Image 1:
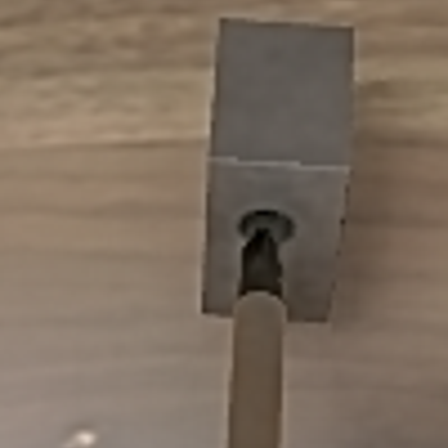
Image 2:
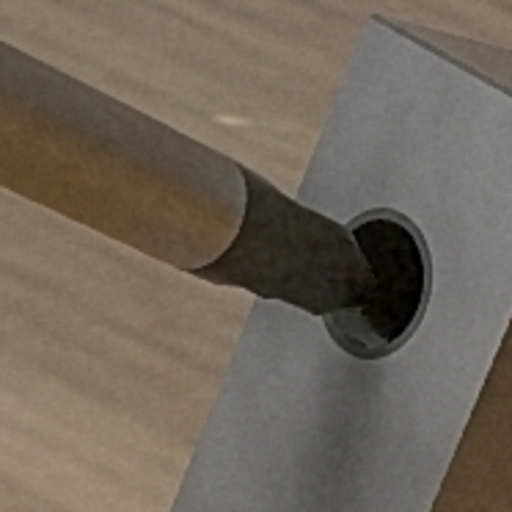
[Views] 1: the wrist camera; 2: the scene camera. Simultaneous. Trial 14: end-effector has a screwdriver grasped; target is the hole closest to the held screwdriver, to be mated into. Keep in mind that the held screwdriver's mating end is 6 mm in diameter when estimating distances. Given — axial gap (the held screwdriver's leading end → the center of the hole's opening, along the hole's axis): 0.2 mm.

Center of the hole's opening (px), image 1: (265,227)
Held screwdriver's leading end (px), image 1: (263,231)
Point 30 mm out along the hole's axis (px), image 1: (254,431)
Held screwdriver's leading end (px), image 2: (364,291)
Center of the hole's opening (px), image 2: (374,284)
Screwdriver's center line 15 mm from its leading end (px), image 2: (183,205)
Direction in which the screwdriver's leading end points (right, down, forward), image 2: [0.57, 0.17, 0.80]
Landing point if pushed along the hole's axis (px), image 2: (367,292)
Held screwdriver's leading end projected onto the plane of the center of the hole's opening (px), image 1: (263,230)
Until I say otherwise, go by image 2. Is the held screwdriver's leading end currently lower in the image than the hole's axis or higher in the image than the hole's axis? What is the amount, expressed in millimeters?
0.5 mm lower
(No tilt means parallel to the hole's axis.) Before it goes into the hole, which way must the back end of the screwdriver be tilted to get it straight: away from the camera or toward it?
The back end must be tilted 3° away from the camera.
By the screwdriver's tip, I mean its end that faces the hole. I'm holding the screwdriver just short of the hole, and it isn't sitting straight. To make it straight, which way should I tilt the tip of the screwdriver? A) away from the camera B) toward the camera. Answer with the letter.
B
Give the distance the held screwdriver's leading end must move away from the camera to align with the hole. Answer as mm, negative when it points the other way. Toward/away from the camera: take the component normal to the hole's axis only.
-0.4
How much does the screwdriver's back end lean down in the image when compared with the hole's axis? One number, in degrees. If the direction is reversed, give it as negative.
-9
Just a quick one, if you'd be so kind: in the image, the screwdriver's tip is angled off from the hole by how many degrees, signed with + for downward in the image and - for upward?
+9°
